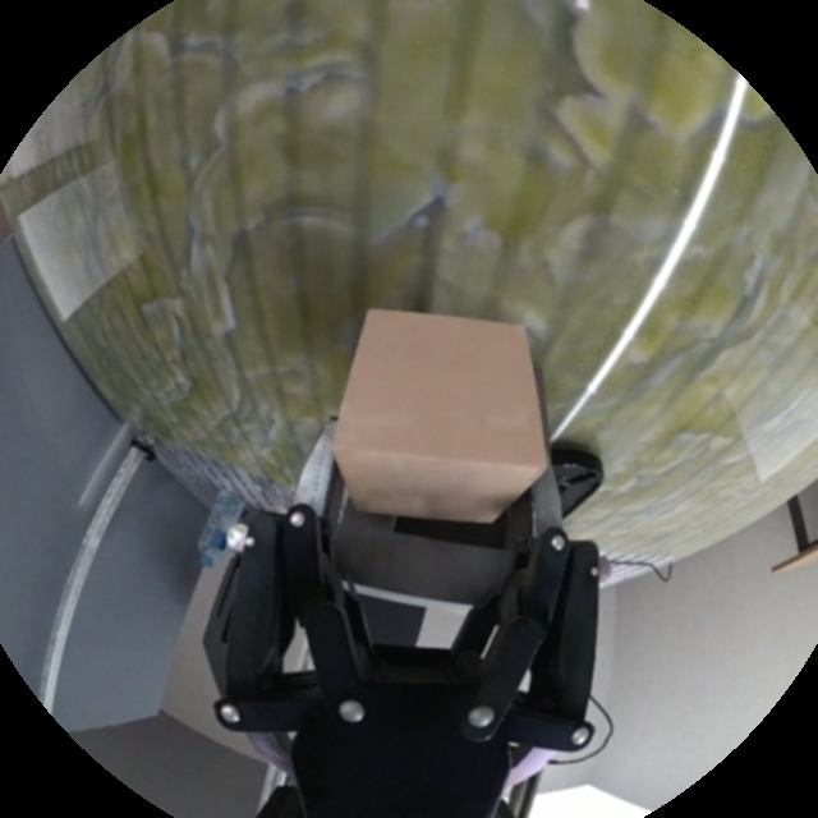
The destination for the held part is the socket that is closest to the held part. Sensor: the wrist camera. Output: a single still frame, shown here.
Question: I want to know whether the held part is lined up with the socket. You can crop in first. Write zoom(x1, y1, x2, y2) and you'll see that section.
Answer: zoom(250, 300, 580, 630)
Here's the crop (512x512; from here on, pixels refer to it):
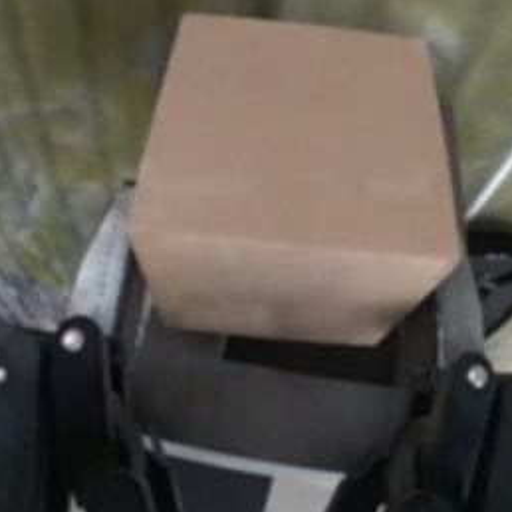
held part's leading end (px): [277, 244]

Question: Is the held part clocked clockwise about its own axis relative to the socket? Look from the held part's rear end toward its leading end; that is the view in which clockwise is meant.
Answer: no
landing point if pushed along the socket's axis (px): [275, 251]

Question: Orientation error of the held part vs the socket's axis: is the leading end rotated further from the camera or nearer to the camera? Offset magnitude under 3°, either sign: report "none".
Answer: further
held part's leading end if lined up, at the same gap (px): [340, 275]
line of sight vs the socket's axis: 29°

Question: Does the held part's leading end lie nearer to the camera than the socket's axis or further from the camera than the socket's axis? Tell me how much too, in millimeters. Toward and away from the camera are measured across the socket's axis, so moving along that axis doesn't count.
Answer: further, 3.6 mm

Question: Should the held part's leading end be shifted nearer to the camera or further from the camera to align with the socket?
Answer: nearer
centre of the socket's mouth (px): [337, 282]
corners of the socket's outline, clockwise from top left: [255, 184], [432, 217], [430, 391], [215, 357]
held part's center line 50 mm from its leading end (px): [297, 146]
